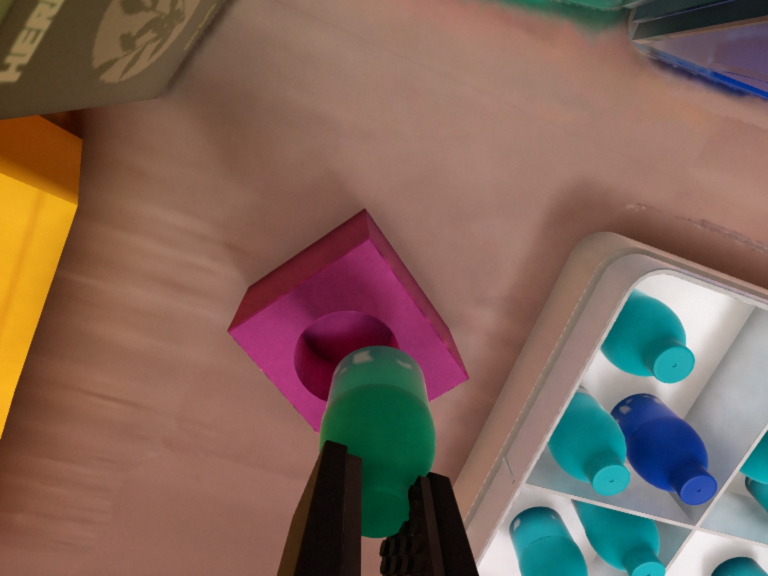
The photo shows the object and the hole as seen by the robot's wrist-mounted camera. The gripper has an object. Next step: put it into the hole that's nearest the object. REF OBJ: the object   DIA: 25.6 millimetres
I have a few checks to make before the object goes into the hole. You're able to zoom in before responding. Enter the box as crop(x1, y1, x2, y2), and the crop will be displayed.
crop(200, 150, 580, 530)
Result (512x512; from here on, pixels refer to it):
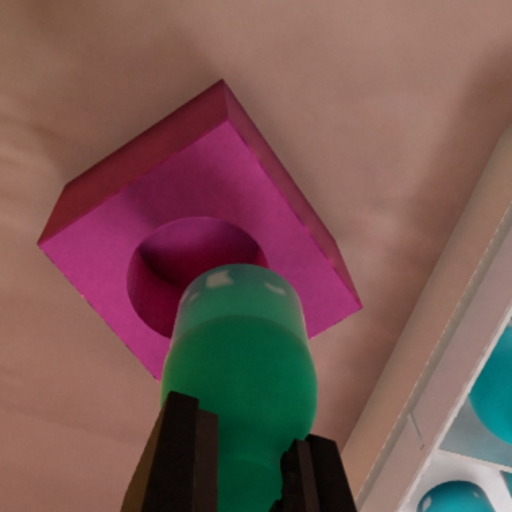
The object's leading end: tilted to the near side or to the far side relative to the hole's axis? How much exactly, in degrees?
Near side, 5°
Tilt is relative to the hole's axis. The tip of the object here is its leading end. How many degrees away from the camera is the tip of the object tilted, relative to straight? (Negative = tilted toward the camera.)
-5°
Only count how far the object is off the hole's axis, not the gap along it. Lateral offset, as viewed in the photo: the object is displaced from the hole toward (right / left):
Right
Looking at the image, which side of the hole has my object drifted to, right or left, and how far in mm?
Right, 8 mm
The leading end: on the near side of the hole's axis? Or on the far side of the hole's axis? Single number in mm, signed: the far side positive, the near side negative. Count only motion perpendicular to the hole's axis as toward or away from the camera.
-5
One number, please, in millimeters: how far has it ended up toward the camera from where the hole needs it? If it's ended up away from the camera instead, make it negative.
+5 mm
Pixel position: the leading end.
(240, 314)
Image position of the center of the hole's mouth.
(198, 282)
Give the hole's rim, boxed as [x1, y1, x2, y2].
[126, 216, 270, 343]
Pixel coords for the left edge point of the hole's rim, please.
(126, 286)
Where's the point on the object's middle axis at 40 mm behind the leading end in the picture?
(237, 487)
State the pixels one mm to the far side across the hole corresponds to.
4.0
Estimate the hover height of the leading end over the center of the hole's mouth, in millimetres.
22 mm
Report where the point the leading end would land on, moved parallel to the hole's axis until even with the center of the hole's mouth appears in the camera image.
(234, 261)
